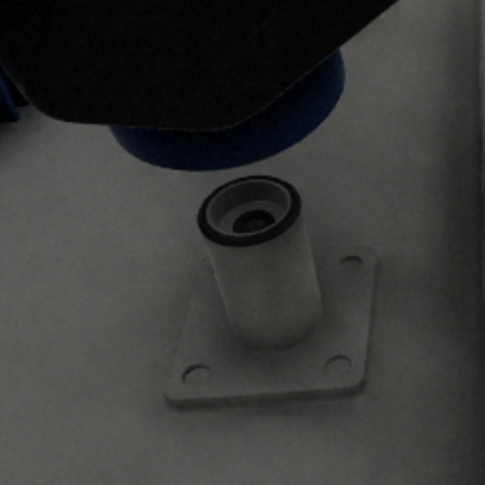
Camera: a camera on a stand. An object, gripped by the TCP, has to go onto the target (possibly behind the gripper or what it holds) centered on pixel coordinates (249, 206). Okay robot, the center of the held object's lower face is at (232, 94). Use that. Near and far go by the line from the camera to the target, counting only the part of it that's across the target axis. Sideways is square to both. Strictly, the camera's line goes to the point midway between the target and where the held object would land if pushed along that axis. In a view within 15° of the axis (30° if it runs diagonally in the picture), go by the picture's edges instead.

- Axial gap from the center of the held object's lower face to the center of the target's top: 20 mm
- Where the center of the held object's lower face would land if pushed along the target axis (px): (283, 293)
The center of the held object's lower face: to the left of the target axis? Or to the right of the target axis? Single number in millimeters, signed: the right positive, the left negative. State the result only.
1
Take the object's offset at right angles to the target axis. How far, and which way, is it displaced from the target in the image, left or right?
1 mm right
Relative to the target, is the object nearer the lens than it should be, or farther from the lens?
Nearer
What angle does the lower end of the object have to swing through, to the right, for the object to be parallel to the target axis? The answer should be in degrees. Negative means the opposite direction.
-5
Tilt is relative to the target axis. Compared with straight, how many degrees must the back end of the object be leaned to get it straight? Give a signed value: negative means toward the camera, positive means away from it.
+3°
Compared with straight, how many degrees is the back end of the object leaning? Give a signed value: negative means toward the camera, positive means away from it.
-3°
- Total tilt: 6 degrees
